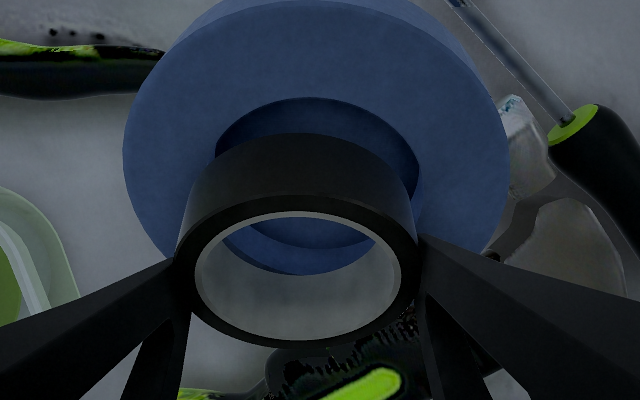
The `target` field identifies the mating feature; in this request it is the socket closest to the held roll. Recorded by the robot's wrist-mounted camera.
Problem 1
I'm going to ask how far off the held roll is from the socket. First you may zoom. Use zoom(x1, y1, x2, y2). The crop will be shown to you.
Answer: zoom(110, 0, 500, 390)
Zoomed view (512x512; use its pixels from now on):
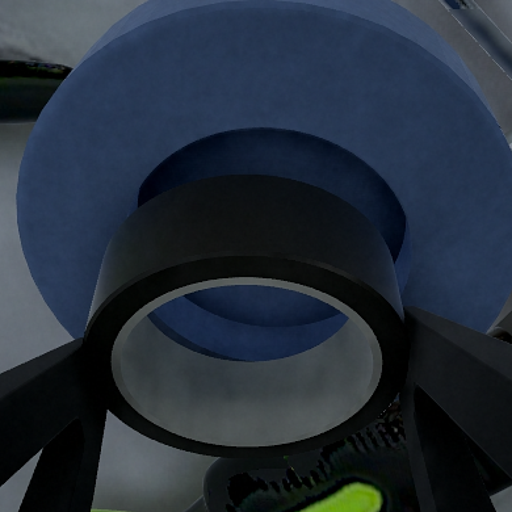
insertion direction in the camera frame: [0.06, -0.59, 0.80]
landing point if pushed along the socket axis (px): (251, 270)
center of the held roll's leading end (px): (248, 291)
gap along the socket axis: 6.1 mm
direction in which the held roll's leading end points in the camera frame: [-0.02, -0.68, 0.73]
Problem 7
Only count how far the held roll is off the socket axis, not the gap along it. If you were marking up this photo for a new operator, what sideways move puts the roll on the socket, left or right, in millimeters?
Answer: Right, 2.4 mm
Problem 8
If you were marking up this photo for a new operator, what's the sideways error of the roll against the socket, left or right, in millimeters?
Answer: Left, 2.4 mm
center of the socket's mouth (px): (266, 259)
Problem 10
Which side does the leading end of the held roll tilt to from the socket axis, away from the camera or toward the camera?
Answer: toward
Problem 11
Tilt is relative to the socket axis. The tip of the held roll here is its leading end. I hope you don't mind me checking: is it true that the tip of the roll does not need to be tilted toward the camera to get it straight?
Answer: Yes
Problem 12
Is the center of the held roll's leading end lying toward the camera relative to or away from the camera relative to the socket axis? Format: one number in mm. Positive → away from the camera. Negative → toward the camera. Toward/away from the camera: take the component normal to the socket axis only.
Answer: +2.8
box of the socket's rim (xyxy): [125, 127, 410, 362]
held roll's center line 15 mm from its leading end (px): (247, 358)
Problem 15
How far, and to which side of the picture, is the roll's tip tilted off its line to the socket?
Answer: 5° to the left
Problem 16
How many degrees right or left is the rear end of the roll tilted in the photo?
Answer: 5° right.
